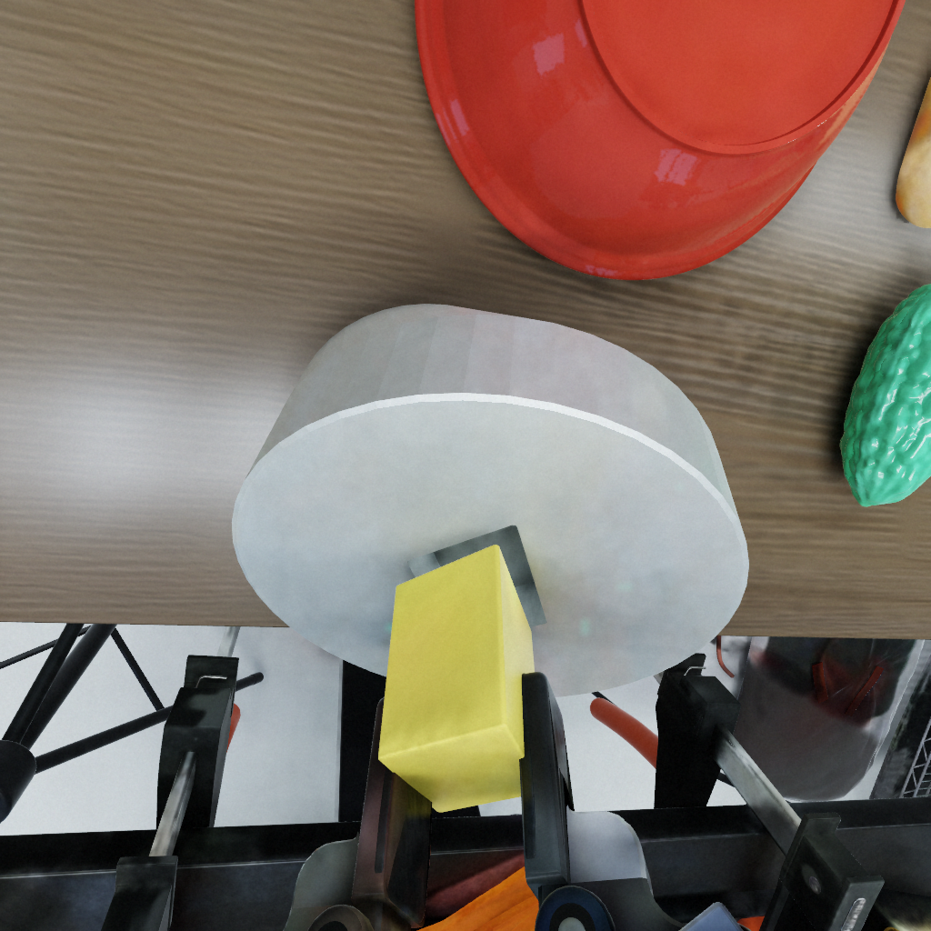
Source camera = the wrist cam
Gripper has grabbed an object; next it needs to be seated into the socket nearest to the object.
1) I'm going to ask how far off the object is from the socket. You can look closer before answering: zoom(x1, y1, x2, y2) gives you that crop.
zoom(270, 420, 700, 850)
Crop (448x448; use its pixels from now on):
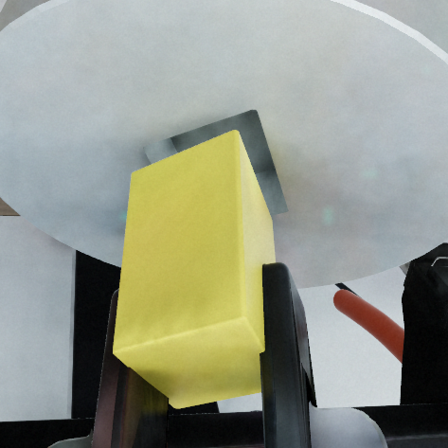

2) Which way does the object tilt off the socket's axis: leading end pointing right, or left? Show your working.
Leading end at (205, 196)
30 mm back along its center line: (206, 329)
If it were straight, that would be at (189, 328)
The difference has a component of 16.5 px right
At about 4.99 px/mm, that's 16.5 / 4.99 = 3.3 mm
Its tail end leans asin(3.3 / 30) = 6° that way, so its leading end points left
So: Left

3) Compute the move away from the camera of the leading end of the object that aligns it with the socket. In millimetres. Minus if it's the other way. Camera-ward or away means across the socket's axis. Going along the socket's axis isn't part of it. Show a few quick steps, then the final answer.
Leading end at (205, 196), socket at (218, 180)
Gap along the axis ≈ 4.6 mm
Pushed straight in, it lands at (207, 180)
Its miss has a component of 0.9 px away from the camera
Scale that way ≈ 2.28 px/mm
Offset = 0.9 / 2.28 = 0.4 mm
So: -0.4
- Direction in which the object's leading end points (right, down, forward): [-0.01, -0.71, 0.71]
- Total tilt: 6 deg
